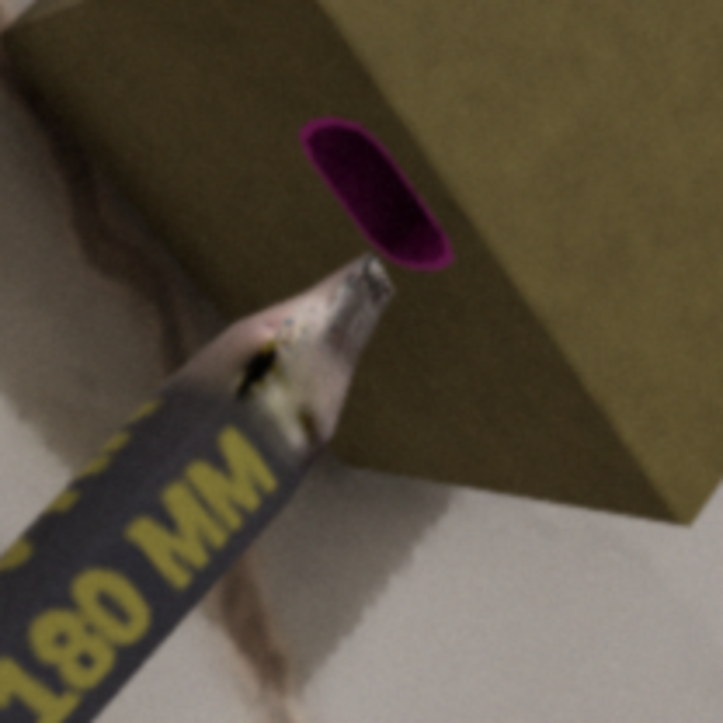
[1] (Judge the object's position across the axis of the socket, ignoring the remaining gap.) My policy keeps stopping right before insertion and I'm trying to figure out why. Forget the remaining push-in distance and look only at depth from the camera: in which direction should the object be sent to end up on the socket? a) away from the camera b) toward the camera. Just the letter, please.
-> a
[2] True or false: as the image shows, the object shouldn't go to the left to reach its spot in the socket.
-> False
